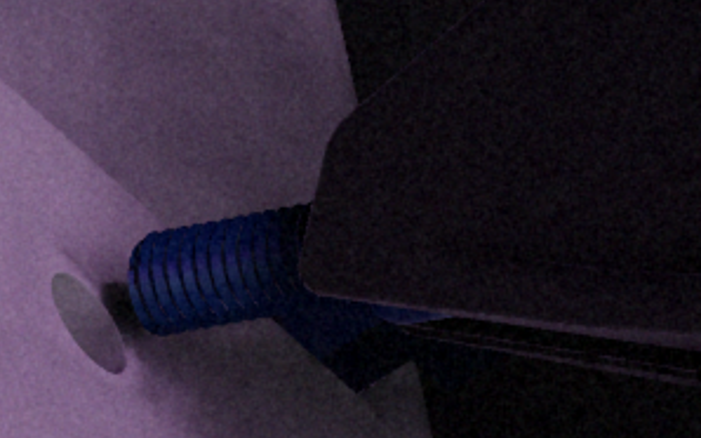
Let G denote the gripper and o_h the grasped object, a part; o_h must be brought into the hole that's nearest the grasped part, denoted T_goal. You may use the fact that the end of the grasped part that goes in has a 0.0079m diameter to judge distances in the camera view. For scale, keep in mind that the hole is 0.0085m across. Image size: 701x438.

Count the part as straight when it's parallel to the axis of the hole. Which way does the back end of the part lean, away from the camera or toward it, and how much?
Toward the camera, 12 degrees.
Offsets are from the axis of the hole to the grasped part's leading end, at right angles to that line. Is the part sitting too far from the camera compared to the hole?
Yes
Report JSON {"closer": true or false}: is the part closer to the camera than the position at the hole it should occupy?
{"closer": false}
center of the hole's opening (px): [90, 321]
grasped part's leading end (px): [154, 284]
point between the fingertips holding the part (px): [363, 222]
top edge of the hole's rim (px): [58, 273]
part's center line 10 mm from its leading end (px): [268, 264]
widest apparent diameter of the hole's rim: 116 px
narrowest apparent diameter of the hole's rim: 43 px
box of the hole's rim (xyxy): [53, 272, 127, 371]
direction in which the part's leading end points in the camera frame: [-0.85, 0.16, 0.50]
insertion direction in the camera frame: [-0.78, 0.52, 0.35]
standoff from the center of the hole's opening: 4 mm
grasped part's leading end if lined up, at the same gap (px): [133, 293]
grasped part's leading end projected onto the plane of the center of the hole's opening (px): [112, 313]
